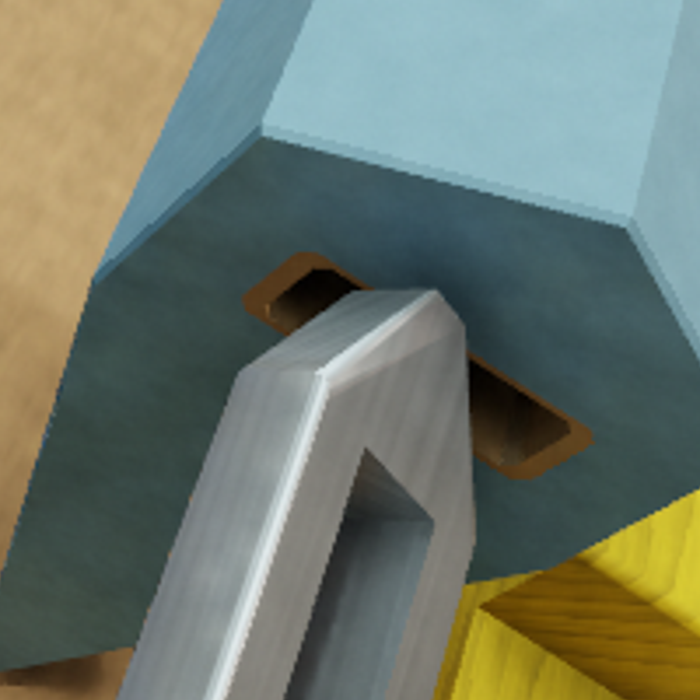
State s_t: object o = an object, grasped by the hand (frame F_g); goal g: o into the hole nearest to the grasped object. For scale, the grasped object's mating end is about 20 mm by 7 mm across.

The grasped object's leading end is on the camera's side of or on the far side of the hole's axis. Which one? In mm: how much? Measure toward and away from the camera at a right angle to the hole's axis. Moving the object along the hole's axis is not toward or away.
Camera's side, 9.1 mm
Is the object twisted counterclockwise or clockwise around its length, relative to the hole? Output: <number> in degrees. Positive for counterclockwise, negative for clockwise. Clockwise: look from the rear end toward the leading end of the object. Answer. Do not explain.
-29
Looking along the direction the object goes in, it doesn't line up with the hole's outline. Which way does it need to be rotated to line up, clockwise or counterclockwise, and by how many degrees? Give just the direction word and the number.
counterclockwise 29
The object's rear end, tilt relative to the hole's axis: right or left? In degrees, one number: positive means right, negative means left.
0
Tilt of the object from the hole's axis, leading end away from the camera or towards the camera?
Towards
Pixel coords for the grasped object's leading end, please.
(410, 302)
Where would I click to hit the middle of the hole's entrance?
(417, 370)
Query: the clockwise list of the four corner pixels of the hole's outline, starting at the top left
(258, 312), (321, 262), (578, 428), (507, 471)
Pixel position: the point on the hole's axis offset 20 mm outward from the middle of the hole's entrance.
(333, 641)
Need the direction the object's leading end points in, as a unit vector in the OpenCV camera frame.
[0.28, -0.73, 0.63]
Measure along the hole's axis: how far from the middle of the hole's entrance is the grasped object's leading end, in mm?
1.6 mm
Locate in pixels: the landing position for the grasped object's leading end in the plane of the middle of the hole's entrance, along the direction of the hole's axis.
(416, 283)
